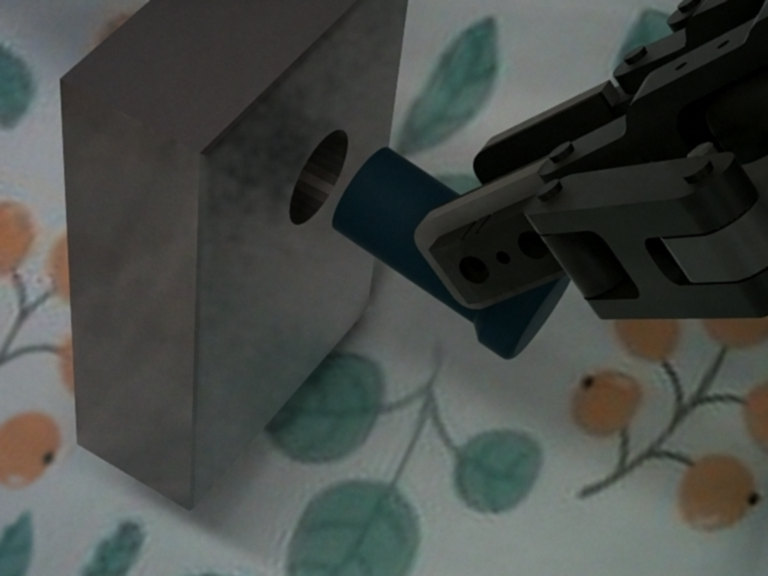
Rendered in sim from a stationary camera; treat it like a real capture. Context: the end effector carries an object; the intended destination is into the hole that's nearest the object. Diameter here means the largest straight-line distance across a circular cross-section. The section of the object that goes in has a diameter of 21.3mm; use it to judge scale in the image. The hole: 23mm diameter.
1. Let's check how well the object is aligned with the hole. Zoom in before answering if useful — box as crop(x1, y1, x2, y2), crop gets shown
crop(210, 0, 640, 430)
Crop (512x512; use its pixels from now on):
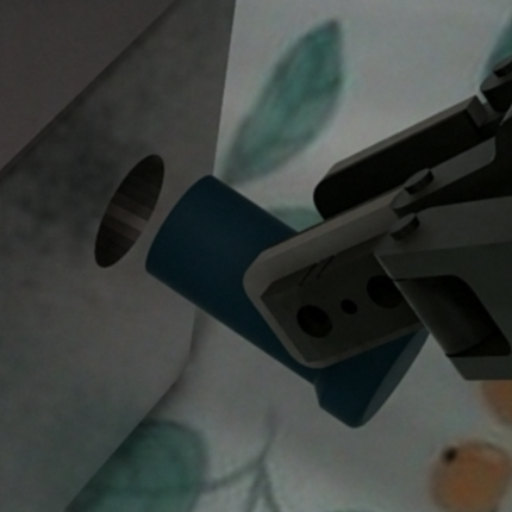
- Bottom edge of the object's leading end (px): (146, 272)
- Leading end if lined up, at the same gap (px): (170, 232)
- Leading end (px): (178, 223)
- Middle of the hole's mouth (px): (129, 211)
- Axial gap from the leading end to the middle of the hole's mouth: 8.9 mm
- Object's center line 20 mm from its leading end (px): (268, 283)
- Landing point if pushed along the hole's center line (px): (138, 202)
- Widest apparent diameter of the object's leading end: 117 px
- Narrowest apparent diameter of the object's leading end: 27 px
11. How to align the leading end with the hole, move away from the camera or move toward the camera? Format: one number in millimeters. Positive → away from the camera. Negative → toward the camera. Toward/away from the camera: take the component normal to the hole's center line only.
-1.6
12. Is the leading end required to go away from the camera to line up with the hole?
No
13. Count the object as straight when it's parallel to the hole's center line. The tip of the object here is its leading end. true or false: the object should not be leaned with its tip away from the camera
false
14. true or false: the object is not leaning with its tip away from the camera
true
